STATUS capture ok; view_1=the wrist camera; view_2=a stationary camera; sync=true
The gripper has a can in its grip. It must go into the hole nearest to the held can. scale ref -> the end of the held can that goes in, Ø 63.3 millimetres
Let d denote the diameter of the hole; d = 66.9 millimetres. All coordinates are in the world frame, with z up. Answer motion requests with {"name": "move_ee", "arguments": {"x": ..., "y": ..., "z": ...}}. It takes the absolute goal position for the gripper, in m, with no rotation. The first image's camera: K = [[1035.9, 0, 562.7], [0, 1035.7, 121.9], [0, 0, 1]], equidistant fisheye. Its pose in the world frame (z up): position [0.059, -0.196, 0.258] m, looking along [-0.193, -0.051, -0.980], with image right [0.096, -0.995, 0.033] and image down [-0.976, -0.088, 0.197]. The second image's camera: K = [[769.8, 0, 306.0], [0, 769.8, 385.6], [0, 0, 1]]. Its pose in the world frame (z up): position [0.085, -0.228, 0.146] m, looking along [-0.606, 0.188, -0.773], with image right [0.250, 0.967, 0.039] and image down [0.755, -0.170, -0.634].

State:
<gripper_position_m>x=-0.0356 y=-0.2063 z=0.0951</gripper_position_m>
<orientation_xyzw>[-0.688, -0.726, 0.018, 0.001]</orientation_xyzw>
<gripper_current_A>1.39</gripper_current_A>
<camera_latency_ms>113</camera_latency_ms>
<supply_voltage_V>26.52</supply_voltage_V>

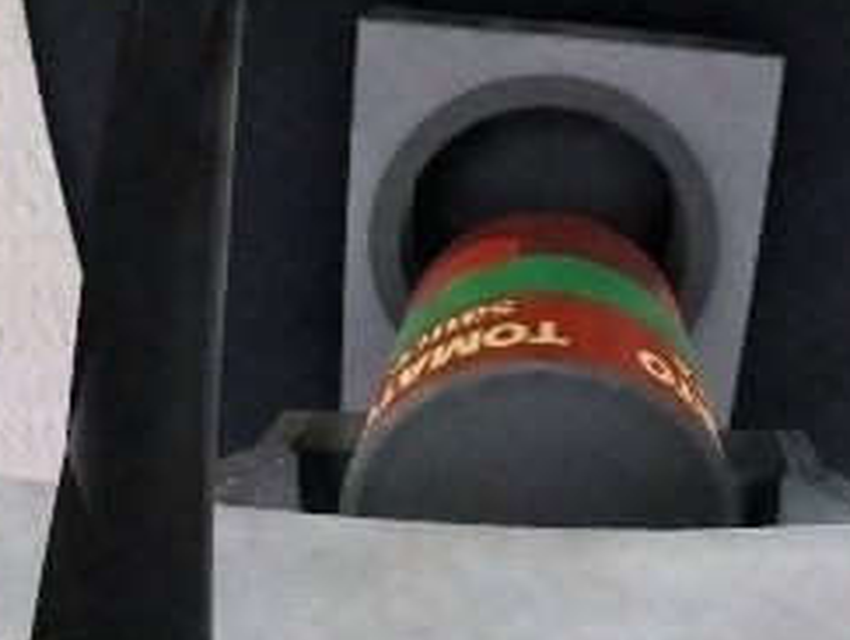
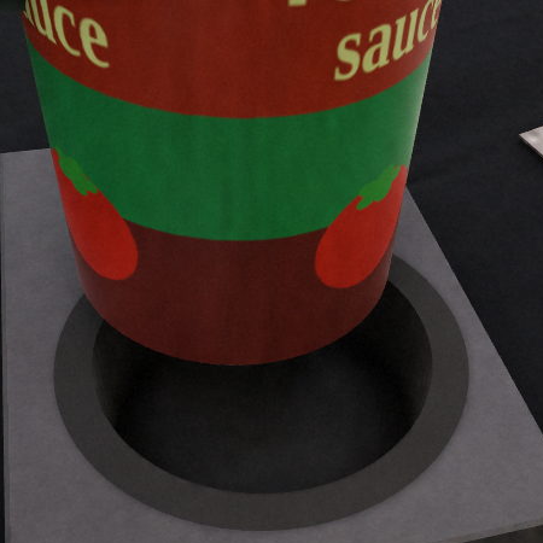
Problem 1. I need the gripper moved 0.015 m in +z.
{"name": "move_ee", "arguments": {"x": -0.0356, "y": -0.2063, "z": 0.1101}}
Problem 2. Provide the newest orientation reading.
[-0.688, -0.726, 0.018, 0.001]
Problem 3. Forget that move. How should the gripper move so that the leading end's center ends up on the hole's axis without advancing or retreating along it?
{"name": "move_ee", "arguments": {"x": -0.0152, "y": -0.2048, "z": 0.0951}}
